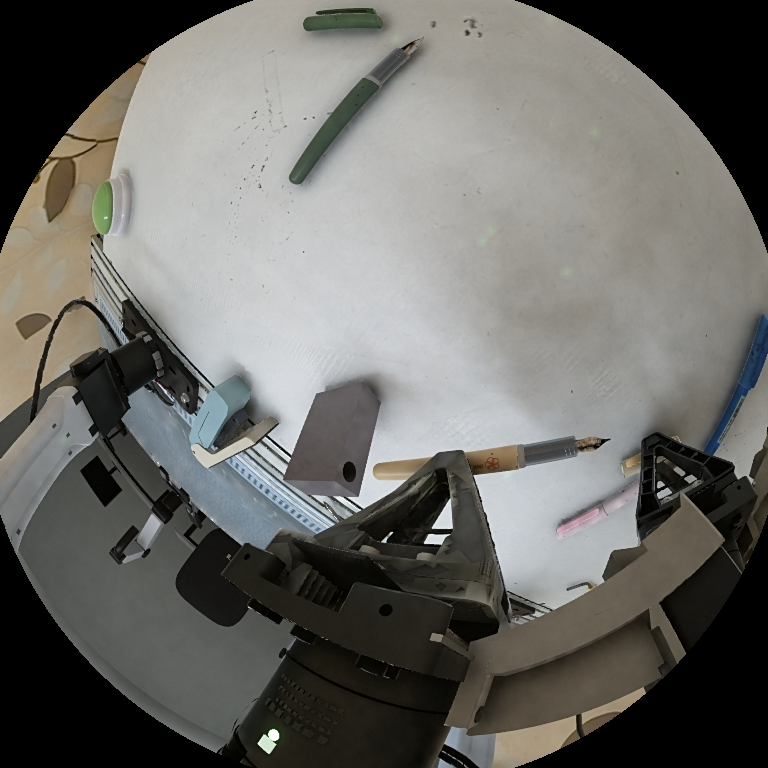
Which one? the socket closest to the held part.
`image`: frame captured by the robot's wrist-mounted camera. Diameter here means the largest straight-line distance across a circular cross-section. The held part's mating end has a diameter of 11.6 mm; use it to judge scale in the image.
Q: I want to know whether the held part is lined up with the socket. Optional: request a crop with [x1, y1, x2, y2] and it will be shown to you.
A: [300, 390, 430, 520]
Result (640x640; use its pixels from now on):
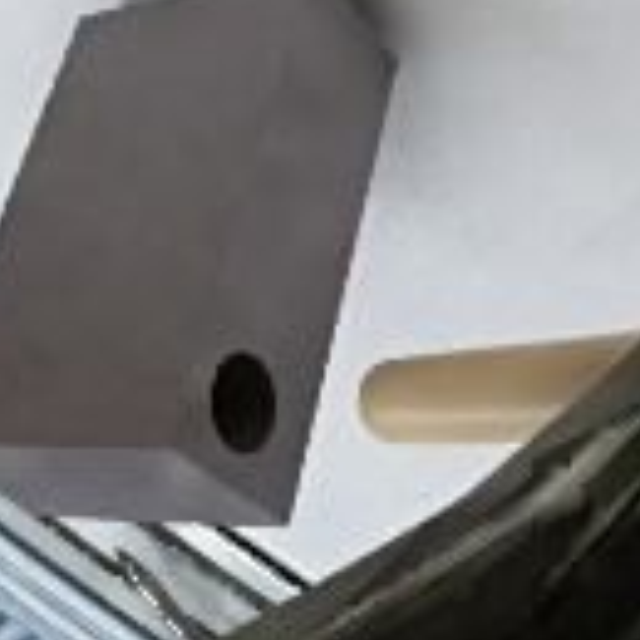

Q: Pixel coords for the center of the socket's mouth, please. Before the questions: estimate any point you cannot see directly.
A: (244, 403)

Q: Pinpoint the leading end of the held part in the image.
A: (367, 403)

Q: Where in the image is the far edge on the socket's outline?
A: (275, 402)

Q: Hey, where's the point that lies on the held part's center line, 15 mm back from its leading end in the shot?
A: (478, 396)

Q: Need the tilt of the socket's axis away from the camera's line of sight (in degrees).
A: 52

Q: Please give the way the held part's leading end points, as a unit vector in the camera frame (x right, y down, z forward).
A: [-0.85, 0.21, 0.48]

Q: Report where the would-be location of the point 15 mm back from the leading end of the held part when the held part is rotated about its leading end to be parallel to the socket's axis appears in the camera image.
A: (478, 396)

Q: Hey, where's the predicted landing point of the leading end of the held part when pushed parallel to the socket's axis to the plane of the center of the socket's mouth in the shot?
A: (288, 406)

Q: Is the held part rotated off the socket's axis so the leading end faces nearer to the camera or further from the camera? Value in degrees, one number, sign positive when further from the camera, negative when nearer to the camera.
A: 0

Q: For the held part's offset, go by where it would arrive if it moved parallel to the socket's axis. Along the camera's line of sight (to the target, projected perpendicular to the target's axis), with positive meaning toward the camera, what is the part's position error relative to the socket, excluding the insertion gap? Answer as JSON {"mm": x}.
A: {"mm": -8.8}

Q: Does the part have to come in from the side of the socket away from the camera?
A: Yes

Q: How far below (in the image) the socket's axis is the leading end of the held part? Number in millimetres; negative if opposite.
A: 0.6
